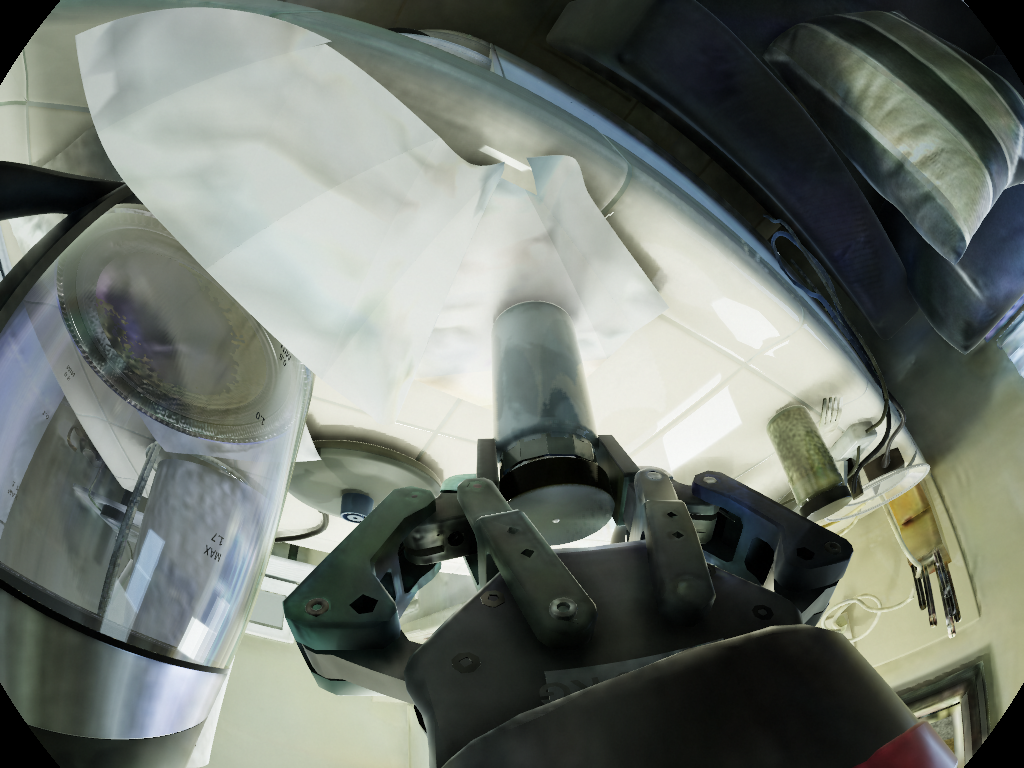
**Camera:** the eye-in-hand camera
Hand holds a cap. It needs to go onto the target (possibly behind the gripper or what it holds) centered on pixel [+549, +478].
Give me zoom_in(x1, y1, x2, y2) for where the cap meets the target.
zoom_in(460, 370, 660, 570)
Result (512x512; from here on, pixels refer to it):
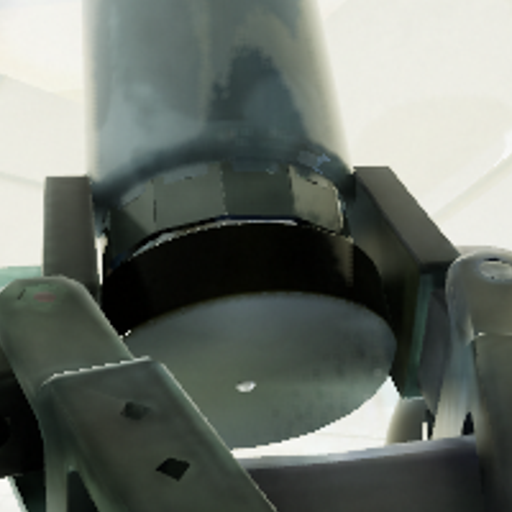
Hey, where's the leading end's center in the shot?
x=235, y=313
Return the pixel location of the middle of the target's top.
x=230, y=277
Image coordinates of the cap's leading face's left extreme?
x=87, y=332
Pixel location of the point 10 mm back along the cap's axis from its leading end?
x=243, y=370
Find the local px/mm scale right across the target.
6.6
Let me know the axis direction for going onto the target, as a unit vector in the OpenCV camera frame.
[-0.05, -0.76, 0.65]
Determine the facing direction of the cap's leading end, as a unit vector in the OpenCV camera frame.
[-0.06, -0.65, 0.75]
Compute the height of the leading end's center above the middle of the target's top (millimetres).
6.0
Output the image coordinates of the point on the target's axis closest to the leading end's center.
x=234, y=313
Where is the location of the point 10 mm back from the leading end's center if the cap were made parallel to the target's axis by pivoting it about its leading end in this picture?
x=241, y=375
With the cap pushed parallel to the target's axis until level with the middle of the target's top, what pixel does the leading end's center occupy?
x=231, y=277
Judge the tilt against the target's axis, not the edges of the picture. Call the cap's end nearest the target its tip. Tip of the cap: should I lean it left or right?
Right.
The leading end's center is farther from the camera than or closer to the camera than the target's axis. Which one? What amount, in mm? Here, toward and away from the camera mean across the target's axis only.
0.0 mm
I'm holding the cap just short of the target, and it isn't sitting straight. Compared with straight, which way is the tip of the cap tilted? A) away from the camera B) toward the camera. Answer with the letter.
A
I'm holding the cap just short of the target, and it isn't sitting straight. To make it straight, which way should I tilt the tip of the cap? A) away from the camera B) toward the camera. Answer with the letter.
B
